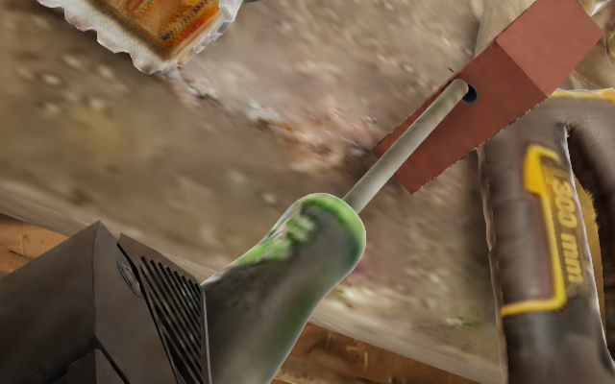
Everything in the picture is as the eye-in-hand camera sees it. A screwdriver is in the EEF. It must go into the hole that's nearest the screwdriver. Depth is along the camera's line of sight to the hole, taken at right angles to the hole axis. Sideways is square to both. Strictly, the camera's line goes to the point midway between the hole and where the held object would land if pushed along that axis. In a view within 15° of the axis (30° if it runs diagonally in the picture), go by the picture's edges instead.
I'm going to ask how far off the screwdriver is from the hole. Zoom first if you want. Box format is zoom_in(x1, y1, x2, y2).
zoom_in(390, 30, 490, 130)
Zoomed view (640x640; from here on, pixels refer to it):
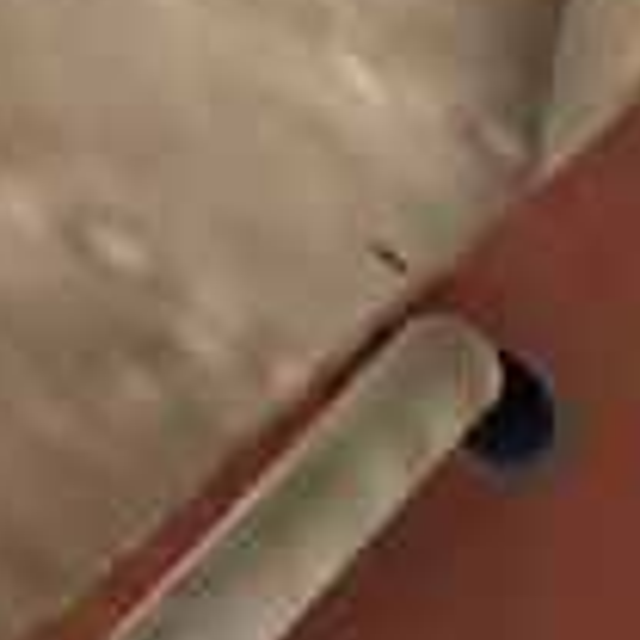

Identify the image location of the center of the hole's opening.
[494, 406]

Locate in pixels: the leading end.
[455, 358]

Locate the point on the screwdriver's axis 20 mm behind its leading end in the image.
[251, 563]

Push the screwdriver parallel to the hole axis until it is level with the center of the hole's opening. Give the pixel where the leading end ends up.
[472, 341]

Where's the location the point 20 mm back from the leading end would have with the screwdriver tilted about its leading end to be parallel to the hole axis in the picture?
[243, 562]

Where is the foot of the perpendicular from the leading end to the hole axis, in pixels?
[477, 422]

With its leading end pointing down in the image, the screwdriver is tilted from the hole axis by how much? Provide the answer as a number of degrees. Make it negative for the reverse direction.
-1

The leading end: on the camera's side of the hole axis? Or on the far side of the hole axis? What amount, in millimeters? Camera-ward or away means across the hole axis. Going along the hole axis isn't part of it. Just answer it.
camera's side, 2 mm

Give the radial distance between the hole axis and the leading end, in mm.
4 mm
